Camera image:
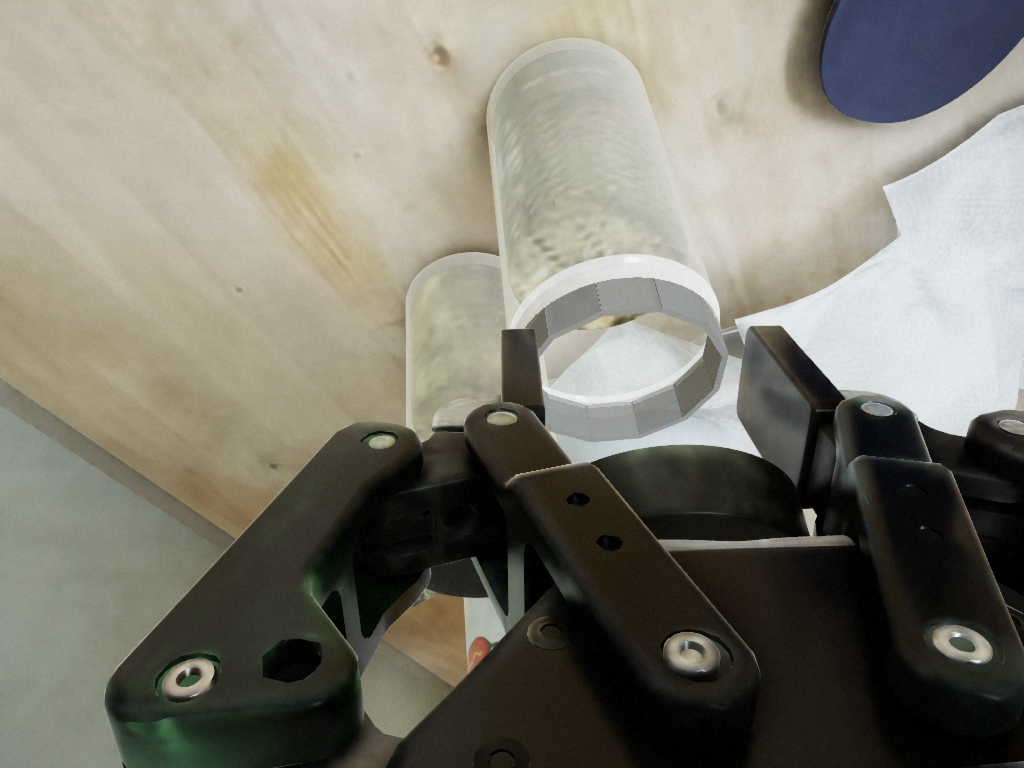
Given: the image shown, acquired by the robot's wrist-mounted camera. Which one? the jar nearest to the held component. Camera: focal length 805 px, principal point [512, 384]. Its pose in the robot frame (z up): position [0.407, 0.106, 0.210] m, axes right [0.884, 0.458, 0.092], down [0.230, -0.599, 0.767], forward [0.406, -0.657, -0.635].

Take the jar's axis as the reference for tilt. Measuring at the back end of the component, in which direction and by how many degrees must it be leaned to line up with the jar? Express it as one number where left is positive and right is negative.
-4°
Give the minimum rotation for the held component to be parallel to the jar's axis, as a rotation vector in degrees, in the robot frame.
[-2, 3, 0]
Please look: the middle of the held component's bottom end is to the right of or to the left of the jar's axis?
right
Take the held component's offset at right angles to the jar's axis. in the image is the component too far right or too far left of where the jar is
too far right
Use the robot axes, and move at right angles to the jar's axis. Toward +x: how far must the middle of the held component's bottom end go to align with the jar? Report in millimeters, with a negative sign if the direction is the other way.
-2
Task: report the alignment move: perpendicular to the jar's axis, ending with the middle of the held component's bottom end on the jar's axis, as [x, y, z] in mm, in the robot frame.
[-1.8, 0.8, 0.0]
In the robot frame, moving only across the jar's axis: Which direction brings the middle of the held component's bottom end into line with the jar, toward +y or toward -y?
+y
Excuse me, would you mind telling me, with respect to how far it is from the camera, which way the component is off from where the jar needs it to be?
Too far from the camera
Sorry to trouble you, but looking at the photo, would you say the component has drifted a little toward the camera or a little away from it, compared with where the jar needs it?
away
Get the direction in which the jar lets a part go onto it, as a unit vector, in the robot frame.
[0.00, 0.00, -1.00]
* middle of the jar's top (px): [622, 381]
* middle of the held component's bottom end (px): [659, 521]
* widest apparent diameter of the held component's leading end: 275 px
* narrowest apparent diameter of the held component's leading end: 135 px
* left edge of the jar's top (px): [521, 405]
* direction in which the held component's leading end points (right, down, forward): [-0.03, -0.77, 0.64]
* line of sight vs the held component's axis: 61°
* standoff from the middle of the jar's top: 33 mm
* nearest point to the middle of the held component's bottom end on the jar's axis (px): [654, 518]
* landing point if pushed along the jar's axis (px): [627, 386]
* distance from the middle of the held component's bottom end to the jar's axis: 2 mm
